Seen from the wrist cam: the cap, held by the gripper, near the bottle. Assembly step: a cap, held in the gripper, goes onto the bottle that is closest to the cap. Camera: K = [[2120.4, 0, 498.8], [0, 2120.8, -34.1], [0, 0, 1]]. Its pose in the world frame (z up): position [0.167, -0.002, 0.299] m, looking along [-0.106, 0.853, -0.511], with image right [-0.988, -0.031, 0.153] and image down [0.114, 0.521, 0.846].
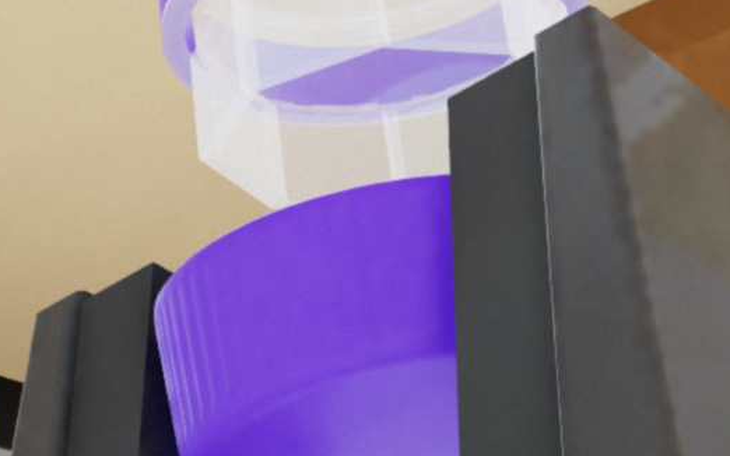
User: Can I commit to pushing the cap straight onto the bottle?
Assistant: No. Tilt the cap's rear end 3° left, pivoting on its leading end. Move the cap 2 mm right and 5 mm toward the camera. Then guide it straight on.
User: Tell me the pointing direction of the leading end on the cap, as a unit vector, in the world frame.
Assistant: [0.05, -0.01, -1.00]
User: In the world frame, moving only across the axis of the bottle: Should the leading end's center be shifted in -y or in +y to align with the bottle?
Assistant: -y
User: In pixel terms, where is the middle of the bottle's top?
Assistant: [392, 131]
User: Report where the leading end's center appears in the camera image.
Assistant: [386, 277]
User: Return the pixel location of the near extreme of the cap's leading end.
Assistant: [371, 181]
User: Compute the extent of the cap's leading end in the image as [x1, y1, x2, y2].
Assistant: [153, 171, 610, 368]
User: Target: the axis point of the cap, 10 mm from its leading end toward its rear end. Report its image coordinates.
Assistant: [411, 411]
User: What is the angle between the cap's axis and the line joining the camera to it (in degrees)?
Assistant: 68
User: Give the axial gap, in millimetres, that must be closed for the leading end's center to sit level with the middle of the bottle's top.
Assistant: 9 mm
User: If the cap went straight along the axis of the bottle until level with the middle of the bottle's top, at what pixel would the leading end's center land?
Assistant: [370, 165]
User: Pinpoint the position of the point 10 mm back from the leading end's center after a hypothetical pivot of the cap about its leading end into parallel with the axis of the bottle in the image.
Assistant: [404, 412]
